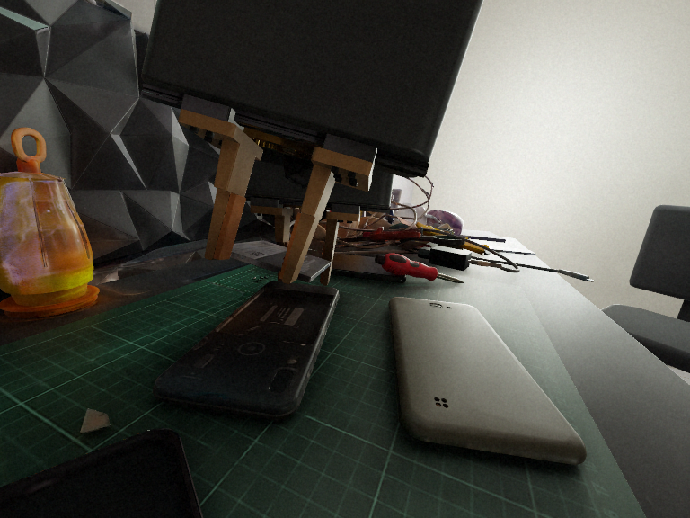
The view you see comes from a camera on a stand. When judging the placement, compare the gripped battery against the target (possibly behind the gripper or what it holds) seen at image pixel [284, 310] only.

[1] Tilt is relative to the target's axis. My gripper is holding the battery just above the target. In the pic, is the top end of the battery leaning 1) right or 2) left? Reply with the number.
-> 1

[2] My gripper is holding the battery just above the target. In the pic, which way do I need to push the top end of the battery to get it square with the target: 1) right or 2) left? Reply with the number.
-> 2

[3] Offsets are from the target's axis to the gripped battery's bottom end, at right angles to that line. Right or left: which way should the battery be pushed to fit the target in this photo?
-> It should be pushed to the right.

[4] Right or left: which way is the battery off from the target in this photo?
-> It's off to the left.

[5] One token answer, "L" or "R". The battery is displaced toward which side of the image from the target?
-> L

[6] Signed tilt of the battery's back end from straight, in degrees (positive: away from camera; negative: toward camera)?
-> +4°
